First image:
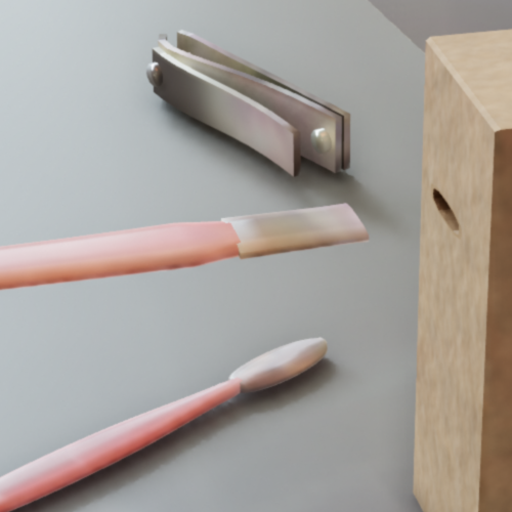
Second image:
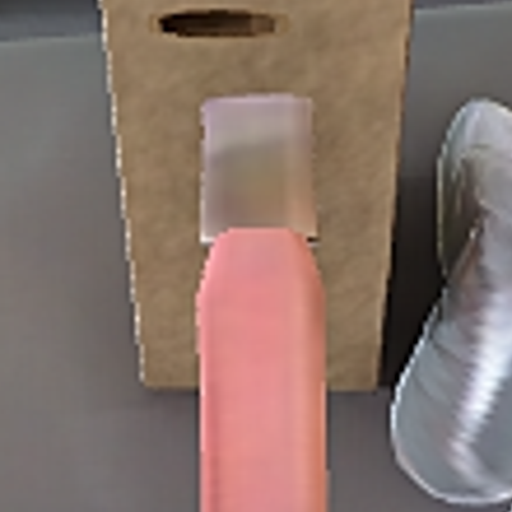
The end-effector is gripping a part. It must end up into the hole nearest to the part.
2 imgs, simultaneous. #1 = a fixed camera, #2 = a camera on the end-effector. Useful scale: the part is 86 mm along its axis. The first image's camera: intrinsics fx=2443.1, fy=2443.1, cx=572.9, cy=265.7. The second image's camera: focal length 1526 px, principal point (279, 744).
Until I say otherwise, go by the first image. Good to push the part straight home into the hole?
No. Shift the part 0.0038 m farther from the camera. Then push it straight in.
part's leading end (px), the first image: (357, 222)
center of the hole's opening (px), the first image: (445, 211)
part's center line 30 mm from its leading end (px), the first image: (90, 255)
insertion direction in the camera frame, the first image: [0.94, -0.12, 0.33]
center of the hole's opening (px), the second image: (219, 24)
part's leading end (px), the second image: (257, 103)
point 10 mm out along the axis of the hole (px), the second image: (216, 108)
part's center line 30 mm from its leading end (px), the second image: (261, 404)
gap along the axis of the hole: 0.0114 m
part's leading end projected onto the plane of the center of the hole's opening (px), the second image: (259, 5)
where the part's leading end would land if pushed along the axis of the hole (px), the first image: (455, 210)
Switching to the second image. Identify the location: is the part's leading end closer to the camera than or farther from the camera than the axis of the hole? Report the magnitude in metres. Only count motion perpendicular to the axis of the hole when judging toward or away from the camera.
closer, 0.0019 m
